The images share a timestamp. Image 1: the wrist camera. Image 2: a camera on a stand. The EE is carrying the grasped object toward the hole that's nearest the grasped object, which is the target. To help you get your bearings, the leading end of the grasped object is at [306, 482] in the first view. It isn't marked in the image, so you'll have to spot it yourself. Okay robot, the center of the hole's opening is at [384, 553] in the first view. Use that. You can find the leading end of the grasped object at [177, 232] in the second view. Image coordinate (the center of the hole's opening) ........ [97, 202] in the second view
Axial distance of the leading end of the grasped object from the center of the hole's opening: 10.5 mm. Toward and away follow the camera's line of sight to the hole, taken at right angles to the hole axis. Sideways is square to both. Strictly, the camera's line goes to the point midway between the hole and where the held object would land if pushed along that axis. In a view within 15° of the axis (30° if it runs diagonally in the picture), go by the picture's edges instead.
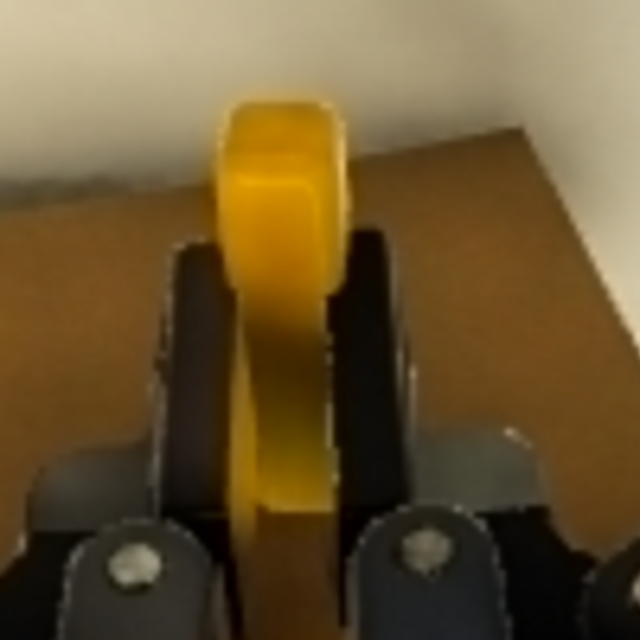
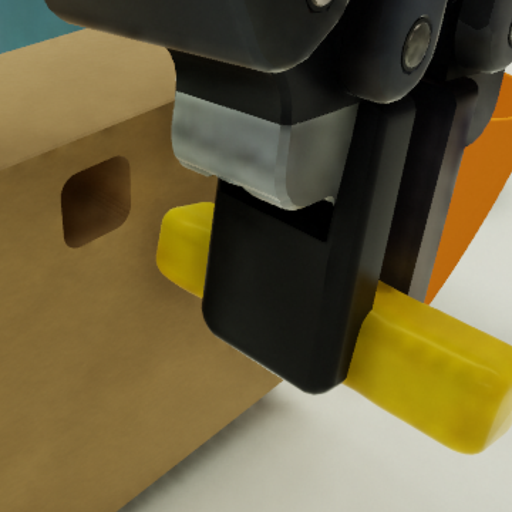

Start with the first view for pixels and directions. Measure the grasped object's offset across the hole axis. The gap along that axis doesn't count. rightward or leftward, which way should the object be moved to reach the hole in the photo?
rightward

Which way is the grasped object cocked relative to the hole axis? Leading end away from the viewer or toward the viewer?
Away

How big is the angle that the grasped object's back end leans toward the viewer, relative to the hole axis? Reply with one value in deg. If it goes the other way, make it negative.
3

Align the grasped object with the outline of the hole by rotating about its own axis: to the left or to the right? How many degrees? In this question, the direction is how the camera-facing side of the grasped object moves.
14° right

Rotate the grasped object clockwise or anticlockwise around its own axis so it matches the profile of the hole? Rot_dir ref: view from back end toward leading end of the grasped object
Anticlockwise

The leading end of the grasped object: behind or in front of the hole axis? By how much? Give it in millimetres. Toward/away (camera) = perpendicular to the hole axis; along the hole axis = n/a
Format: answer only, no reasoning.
3.5 mm behind

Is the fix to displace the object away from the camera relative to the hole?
No

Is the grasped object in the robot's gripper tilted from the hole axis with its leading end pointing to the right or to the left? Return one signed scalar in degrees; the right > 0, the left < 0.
-1

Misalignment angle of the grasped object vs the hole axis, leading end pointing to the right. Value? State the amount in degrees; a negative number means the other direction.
-1

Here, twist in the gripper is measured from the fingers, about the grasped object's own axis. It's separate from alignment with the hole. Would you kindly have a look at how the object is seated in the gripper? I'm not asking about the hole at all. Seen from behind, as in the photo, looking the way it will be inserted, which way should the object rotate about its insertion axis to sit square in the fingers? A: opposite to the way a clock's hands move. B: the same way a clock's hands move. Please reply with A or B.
A

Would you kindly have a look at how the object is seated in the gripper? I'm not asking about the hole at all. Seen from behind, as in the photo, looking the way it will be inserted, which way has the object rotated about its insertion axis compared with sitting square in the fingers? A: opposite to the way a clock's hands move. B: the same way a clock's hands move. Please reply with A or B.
B

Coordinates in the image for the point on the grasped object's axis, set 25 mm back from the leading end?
[294, 336]

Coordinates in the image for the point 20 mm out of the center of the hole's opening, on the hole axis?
[377, 443]

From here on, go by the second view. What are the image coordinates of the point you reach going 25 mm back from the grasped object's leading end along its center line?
[303, 300]

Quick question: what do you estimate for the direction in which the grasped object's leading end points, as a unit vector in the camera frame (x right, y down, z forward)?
[-0.64, -0.36, 0.68]

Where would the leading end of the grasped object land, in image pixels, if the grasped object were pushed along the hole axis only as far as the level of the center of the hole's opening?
[134, 207]

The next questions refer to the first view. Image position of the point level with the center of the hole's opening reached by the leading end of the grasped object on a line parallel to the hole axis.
[312, 538]

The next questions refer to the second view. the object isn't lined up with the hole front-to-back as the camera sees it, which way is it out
back, away from the camera

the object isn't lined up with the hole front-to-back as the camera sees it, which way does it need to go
forward, toward the camera

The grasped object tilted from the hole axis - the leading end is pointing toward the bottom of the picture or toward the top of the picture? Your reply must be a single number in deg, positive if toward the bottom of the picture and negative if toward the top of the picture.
1
